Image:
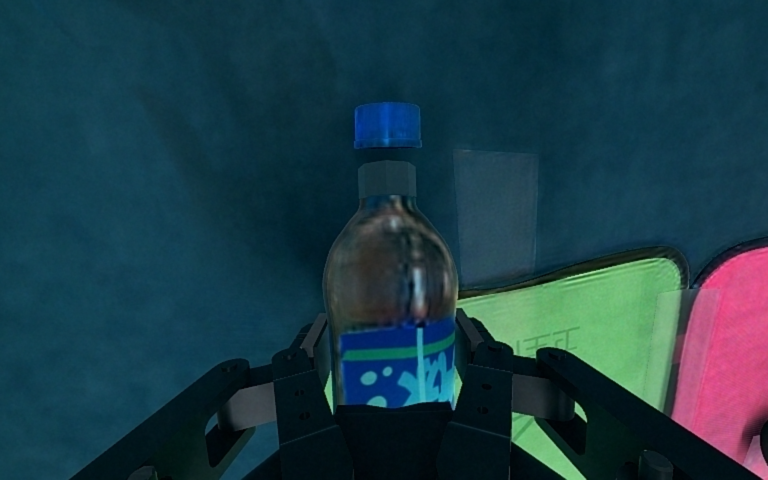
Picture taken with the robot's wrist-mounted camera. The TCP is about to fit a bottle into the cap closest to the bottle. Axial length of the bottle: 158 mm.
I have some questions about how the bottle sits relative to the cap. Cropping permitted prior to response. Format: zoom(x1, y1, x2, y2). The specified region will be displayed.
zoom(260, 90, 500, 330)
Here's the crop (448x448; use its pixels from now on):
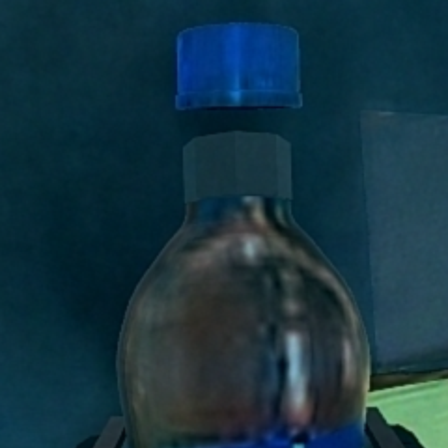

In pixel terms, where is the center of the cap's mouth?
(238, 107)

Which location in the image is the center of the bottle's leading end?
(236, 145)

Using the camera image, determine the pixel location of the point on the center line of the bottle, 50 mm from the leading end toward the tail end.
(243, 352)

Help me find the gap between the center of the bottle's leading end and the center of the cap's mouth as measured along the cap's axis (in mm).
9 mm

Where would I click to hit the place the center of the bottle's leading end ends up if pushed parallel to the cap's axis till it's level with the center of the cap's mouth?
(235, 106)

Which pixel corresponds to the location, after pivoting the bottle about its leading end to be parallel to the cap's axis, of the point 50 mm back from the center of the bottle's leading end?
(239, 339)

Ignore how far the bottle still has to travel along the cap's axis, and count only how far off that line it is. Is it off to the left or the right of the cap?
left

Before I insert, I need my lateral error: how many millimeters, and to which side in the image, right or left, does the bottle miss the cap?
1 mm, left

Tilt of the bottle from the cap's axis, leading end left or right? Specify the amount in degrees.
Left, 1°

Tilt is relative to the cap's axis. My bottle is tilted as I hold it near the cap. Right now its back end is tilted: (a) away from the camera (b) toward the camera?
b

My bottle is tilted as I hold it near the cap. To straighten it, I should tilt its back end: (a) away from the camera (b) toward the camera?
a
